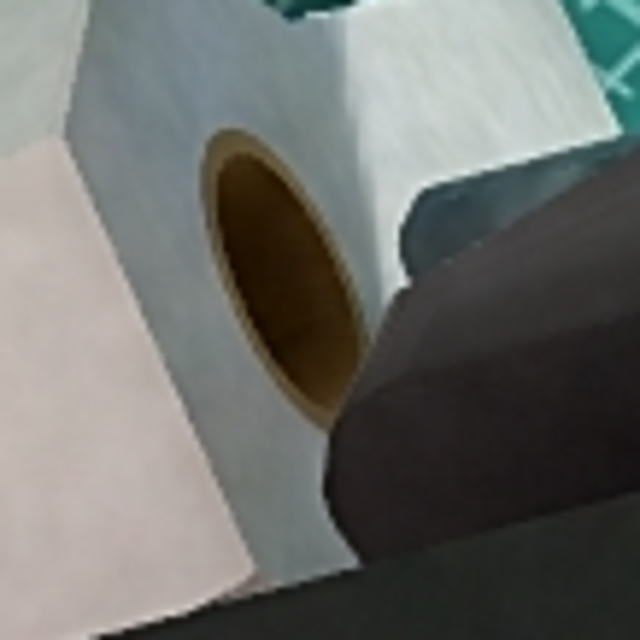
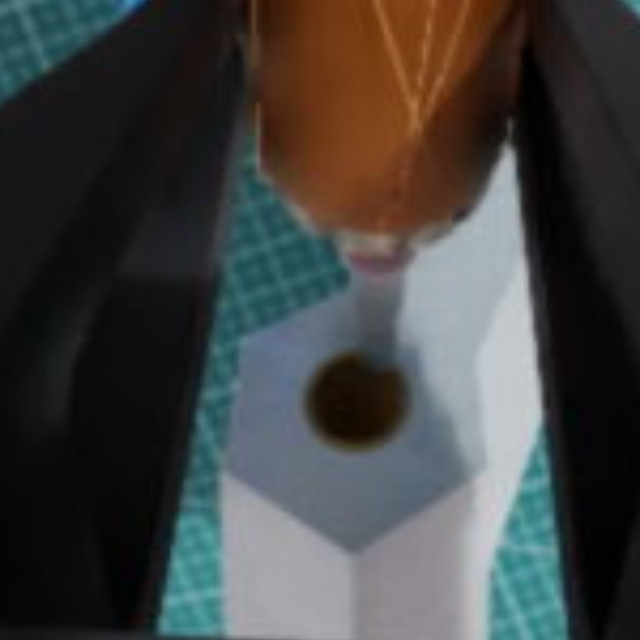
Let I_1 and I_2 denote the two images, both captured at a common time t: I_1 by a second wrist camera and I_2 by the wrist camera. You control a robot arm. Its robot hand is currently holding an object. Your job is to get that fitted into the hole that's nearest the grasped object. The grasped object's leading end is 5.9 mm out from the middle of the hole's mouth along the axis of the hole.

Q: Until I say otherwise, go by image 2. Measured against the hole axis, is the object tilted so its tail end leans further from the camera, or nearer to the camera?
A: nearer

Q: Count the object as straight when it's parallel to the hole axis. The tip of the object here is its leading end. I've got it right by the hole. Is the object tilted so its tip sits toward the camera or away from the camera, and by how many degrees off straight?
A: Tip away from the camera, 21°

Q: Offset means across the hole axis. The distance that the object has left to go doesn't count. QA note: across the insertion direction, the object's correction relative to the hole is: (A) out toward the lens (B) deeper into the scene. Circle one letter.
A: A

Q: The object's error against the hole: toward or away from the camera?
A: Away

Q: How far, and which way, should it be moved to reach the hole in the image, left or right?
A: 3.4 mm left

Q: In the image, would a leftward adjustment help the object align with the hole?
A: Yes
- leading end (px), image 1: (426,251)
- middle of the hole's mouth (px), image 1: (289,281)
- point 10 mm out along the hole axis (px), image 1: (462,192)
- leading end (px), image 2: (378,351)
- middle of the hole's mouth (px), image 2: (357,397)
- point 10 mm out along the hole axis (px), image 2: (356,340)
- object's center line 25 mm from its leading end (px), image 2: (379,261)
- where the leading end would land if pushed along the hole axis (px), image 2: (378,385)
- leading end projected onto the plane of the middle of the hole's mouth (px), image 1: (325,303)
